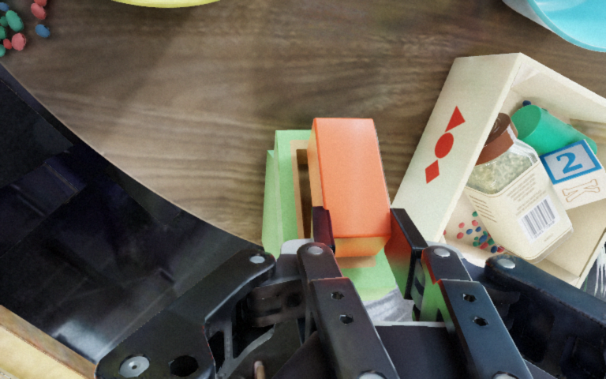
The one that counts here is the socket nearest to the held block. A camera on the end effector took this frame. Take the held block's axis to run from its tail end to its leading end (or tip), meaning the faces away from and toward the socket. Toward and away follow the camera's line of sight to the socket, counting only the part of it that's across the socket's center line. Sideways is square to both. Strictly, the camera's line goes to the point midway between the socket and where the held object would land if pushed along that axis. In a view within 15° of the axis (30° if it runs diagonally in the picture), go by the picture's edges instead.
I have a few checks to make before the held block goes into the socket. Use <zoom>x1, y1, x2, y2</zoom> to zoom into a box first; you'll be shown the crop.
<zoom>200, 130, 410, 340</zoom>
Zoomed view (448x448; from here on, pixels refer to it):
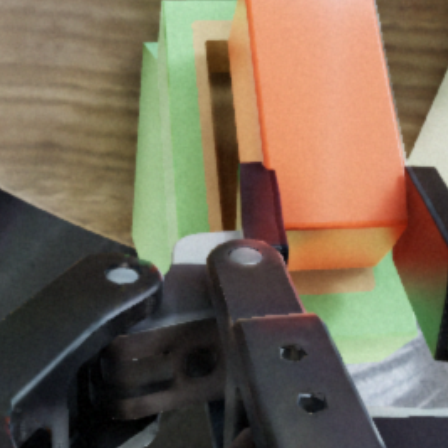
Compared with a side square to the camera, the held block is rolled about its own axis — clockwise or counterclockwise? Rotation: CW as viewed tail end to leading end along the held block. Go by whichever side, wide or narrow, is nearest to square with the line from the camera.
counterclockwise
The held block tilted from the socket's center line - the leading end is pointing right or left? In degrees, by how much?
1 degree left
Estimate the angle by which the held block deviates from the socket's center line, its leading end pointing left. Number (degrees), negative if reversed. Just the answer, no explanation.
1
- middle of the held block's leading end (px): x=297, y=148
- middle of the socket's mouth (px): x=277, y=146
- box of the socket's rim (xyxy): [204, 38, 359, 273]
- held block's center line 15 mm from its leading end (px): x=312, y=120
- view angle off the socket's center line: 27 degrees
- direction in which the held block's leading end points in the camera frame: [-0.14, 0.44, 0.89]
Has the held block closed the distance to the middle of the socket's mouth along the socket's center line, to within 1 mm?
yes
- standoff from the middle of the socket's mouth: 0.8 mm
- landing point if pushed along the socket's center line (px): x=297, y=150
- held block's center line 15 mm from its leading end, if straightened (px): x=310, y=120
